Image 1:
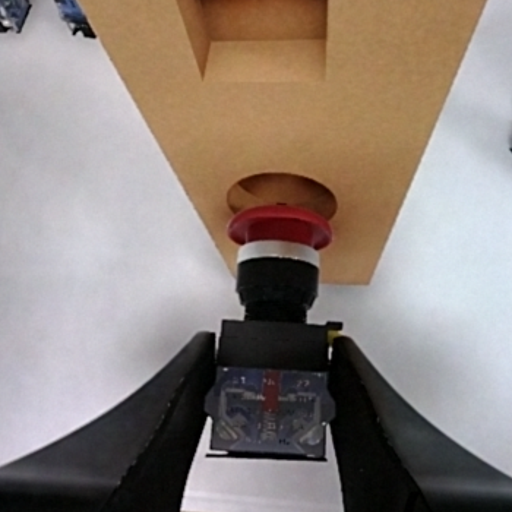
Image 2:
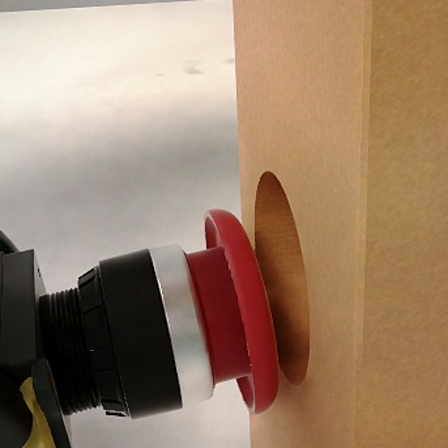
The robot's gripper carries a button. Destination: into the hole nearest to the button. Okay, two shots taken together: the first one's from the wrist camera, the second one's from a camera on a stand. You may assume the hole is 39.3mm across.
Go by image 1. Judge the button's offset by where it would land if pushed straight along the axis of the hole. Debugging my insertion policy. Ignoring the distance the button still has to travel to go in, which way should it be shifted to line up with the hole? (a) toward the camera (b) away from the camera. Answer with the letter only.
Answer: a

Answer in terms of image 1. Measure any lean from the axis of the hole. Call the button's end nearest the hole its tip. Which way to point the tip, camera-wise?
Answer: Away from the camera.

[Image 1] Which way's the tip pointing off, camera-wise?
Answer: Toward the camera.

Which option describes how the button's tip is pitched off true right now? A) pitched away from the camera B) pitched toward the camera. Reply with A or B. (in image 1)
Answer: B
